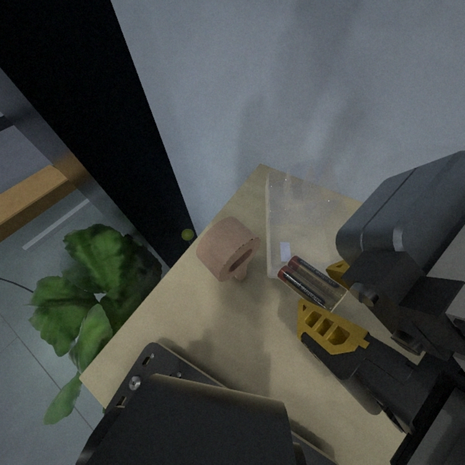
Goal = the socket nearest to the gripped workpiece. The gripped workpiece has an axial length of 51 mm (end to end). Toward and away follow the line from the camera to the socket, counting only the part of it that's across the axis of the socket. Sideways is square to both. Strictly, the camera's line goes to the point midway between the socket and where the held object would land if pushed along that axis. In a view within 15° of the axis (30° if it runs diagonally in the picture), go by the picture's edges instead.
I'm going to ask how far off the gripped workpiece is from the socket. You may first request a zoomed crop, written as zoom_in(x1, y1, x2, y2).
zoom_in(200, 170, 360, 330)
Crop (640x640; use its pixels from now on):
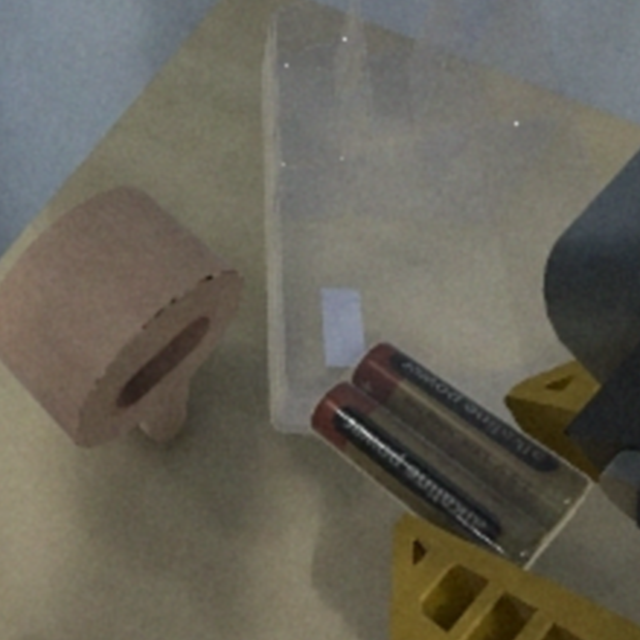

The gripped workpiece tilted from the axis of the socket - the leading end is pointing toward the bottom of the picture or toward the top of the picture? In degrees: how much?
3.2° down

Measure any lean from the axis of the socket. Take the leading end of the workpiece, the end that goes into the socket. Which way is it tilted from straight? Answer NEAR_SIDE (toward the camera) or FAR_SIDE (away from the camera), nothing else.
FAR_SIDE
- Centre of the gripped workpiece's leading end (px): (345, 380)
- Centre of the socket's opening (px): (164, 362)
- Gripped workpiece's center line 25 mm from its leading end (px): (438, 450)
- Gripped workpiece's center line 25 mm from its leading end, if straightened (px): (434, 458)
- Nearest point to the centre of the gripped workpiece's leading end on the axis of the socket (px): (269, 465)
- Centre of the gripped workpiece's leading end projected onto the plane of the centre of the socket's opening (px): (232, 282)
